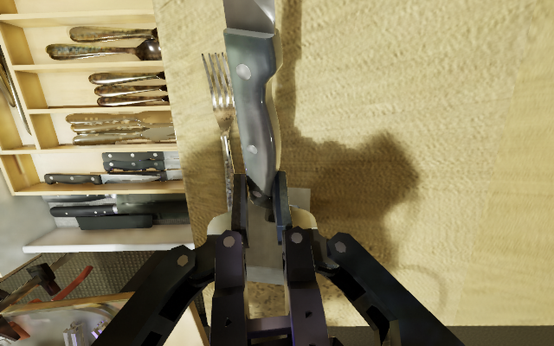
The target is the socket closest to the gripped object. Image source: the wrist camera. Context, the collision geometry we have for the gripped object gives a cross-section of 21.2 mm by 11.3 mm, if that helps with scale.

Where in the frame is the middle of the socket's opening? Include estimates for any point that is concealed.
(282, 213)
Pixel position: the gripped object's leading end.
(266, 202)
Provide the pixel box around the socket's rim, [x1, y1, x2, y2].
[263, 203, 300, 224]
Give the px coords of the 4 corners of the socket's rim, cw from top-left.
(266, 203), (300, 205), (299, 224), (263, 221)
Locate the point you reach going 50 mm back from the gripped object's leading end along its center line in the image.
(262, 151)
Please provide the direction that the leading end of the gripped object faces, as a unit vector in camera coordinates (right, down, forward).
[0.00, 0.64, 0.77]
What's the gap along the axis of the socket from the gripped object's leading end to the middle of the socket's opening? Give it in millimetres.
12.5 mm
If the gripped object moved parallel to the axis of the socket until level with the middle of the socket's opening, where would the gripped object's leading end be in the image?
(268, 211)
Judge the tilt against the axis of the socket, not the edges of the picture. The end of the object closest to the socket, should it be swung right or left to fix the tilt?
It should be swung right.
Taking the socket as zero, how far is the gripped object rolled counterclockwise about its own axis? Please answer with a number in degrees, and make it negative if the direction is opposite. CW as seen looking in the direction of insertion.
-12.4
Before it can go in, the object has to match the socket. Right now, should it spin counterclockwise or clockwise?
counterclockwise
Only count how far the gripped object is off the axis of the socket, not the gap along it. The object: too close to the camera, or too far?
Too far
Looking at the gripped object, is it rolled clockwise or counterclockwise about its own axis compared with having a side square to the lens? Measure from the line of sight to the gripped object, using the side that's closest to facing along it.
Clockwise
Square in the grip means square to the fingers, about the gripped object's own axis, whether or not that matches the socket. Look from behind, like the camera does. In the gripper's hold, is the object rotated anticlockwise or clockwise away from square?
It's rotated clockwise by 24.8 degrees.
